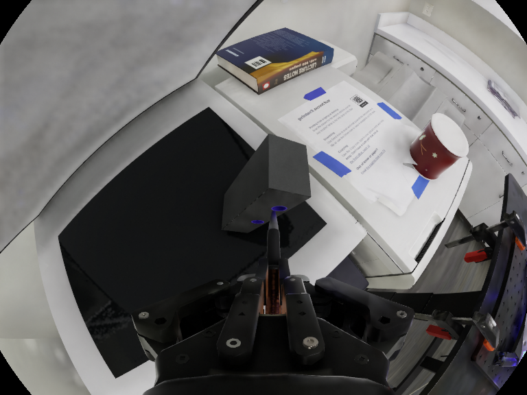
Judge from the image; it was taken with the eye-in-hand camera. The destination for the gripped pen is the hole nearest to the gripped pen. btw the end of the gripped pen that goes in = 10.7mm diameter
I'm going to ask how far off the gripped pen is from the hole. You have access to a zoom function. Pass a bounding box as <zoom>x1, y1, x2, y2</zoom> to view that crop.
<zoom>230, 180, 330, 280</zoom>
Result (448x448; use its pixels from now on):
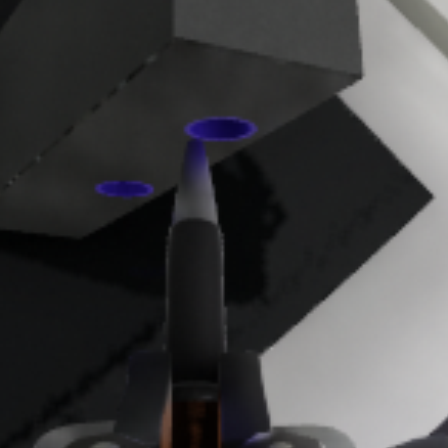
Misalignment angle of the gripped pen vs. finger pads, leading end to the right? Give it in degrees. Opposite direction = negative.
0
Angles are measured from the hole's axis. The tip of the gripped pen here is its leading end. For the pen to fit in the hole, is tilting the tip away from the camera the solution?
No
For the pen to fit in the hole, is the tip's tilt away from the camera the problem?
Yes
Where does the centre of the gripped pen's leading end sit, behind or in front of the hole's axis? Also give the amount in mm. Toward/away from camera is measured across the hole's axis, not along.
1.8 mm behind
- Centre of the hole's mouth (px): (220, 129)
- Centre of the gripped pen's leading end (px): (195, 143)
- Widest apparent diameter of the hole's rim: 61 px
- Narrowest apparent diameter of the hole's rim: 20 px
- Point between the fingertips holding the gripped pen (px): (195, 404)
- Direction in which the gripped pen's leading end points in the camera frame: [0.02, -0.83, 0.56]
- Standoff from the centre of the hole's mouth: 2.3 mm
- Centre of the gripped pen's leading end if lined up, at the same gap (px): (221, 140)
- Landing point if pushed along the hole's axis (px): (195, 132)
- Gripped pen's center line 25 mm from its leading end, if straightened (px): (195, 265)
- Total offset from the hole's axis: 5.5 mm
